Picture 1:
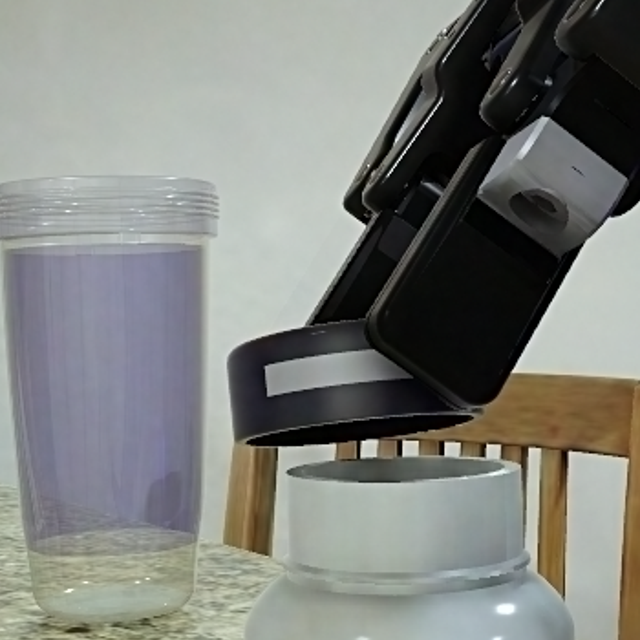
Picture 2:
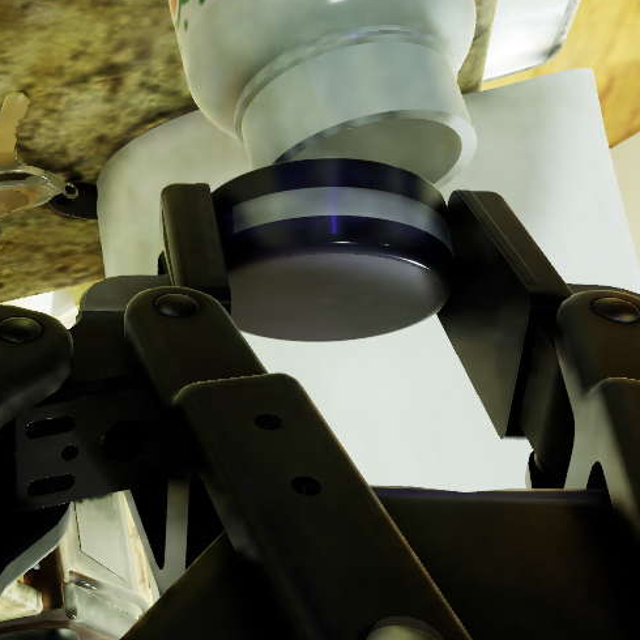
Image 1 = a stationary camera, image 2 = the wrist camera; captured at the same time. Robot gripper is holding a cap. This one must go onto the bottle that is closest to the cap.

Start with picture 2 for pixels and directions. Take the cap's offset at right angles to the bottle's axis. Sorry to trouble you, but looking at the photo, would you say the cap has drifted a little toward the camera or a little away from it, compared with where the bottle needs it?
away
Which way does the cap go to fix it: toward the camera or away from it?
Toward the camera, 0.8 mm.
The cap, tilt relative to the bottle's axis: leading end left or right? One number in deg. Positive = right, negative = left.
11
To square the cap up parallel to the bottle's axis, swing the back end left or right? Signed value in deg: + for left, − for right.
-11
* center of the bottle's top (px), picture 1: (403, 468)
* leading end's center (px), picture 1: (359, 431)
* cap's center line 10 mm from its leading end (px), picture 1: (352, 368)
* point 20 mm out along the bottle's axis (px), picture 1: (398, 337)
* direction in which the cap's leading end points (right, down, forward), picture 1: [0.11, 0.98, -0.19]
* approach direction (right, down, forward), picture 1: [0.03, 1.00, -0.02]
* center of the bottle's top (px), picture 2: (366, 171)
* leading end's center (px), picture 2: (318, 217)
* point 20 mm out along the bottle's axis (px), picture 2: (400, 282)
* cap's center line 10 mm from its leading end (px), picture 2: (322, 273)
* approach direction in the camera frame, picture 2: [-0.15, -0.87, 0.47]
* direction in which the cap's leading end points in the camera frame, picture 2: [0.04, -0.88, 0.46]
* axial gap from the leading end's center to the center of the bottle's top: 5.3 mm
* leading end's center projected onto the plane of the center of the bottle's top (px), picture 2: (311, 189)
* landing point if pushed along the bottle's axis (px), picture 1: (361, 464)
